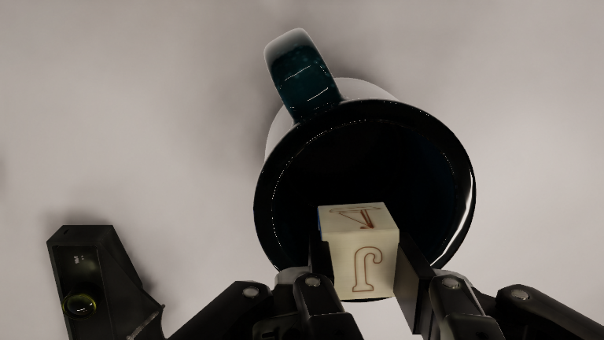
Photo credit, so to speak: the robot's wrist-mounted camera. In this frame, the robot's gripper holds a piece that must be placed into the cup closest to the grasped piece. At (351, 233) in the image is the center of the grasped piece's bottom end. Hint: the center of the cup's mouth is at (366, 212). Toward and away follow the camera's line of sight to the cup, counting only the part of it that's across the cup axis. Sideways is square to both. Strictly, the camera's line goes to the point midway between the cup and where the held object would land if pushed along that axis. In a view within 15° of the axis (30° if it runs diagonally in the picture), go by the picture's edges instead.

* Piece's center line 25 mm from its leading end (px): (359, 260)
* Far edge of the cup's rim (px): (392, 283)
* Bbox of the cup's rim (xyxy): [273, 122, 457, 288]
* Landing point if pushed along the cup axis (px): (349, 227)
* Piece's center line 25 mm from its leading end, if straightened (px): (361, 265)
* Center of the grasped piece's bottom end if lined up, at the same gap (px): (368, 217)
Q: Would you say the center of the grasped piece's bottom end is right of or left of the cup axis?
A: Left
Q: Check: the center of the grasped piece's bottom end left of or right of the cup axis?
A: Left
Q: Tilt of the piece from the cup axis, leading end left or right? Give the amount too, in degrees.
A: Right, 1°
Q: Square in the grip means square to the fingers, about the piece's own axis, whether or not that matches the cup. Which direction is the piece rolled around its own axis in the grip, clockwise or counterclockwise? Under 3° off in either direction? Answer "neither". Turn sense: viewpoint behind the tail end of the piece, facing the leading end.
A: Counterclockwise
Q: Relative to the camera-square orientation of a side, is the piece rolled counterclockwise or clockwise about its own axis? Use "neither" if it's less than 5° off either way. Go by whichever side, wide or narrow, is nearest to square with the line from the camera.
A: Clockwise
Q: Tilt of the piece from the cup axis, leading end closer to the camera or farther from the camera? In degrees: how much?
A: Farther, 5°
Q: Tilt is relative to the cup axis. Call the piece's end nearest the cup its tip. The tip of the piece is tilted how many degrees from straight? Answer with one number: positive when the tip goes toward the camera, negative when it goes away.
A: -5°
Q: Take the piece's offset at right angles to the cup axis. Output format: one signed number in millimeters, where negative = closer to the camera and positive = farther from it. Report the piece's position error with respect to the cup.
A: 4.7
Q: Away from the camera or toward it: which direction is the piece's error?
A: Away from the camera.
